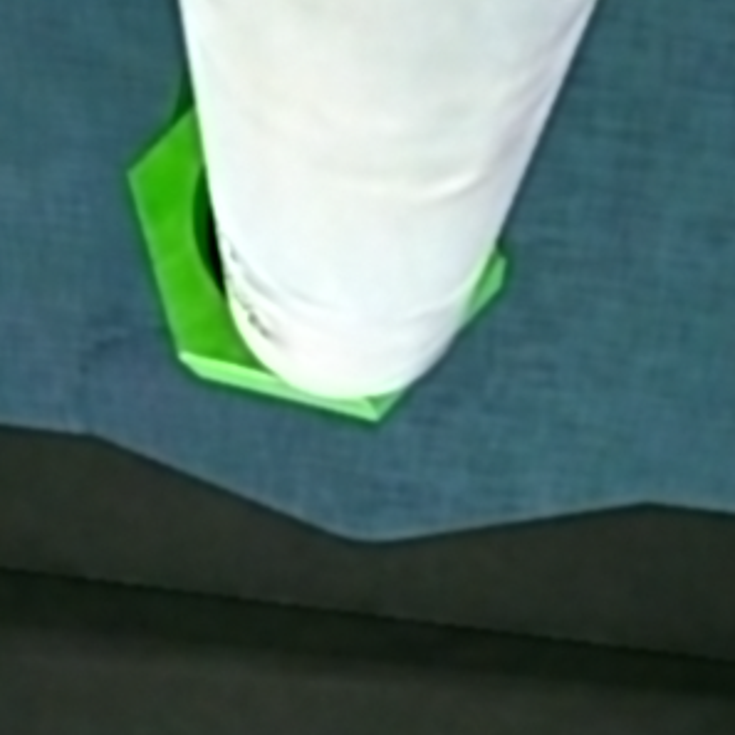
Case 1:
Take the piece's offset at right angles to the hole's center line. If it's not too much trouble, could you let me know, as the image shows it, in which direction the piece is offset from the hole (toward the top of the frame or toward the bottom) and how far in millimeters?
Toward the bottom of the frame, 10.8 mm
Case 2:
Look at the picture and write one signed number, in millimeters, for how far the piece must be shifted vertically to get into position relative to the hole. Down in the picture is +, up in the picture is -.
-10.8 mm
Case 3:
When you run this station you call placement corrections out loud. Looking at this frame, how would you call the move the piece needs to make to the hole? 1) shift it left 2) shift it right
1
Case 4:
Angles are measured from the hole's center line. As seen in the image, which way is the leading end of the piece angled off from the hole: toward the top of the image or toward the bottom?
bottom
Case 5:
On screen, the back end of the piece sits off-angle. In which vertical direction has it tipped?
Up
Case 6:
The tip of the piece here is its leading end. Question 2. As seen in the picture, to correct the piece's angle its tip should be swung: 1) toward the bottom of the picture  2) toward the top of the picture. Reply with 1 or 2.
2
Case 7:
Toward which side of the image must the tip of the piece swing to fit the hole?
Right
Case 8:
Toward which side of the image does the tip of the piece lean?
Left
